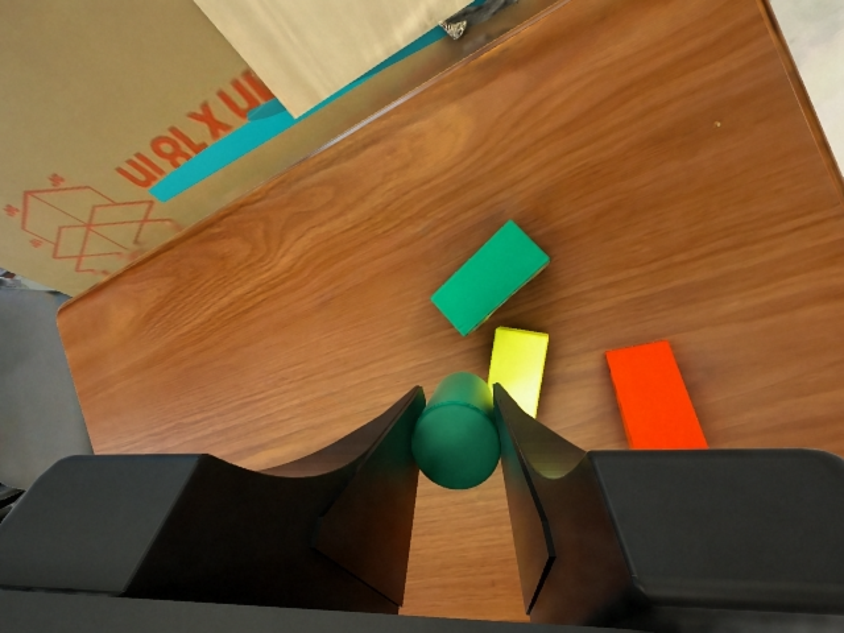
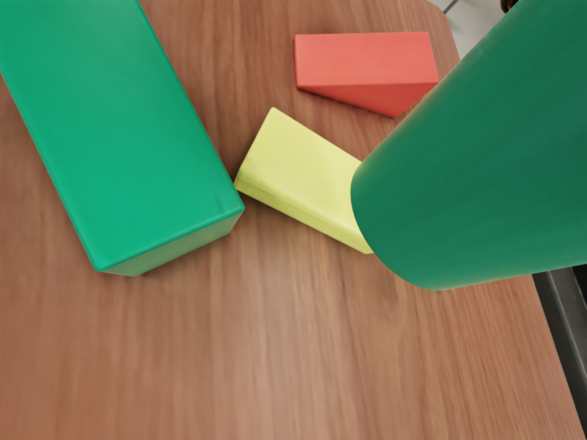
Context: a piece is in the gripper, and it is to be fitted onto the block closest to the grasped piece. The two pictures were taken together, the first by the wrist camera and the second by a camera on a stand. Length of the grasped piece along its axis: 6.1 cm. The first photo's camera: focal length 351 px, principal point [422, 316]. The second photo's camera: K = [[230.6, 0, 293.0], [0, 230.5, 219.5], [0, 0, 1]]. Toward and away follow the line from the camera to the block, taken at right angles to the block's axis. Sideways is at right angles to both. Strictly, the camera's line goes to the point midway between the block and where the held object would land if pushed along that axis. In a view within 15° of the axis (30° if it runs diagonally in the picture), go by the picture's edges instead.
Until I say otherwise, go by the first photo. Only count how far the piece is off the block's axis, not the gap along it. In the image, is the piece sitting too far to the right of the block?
No
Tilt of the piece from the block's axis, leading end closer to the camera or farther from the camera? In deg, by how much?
farther, 7°
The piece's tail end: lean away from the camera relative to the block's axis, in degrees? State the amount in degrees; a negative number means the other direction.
-7
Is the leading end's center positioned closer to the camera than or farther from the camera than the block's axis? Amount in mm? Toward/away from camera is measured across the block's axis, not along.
farther, 12.2 mm
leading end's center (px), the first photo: [463, 401]
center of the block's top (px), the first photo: [513, 385]
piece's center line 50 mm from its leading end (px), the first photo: [458, 437]
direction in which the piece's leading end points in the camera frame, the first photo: [0.15, -0.03, 0.99]
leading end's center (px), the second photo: [409, 216]
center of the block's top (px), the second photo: [334, 179]
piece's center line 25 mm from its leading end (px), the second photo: [579, 123]
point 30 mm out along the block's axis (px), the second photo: [403, 129]
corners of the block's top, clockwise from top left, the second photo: [272, 103], [403, 186], [392, 251], [237, 170]
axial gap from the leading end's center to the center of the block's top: 30.4 mm
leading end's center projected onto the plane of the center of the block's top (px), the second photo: [331, 240]
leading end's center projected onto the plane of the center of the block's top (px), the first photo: [474, 385]
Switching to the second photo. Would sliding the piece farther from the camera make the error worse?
No
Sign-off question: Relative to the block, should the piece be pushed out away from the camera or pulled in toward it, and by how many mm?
Out away from the camera, 13.3 mm
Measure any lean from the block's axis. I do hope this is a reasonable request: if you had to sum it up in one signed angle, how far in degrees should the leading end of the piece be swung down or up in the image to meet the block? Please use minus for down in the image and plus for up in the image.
+9°
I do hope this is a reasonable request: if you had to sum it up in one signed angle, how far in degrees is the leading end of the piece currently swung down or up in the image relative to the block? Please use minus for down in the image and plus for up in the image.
-9°
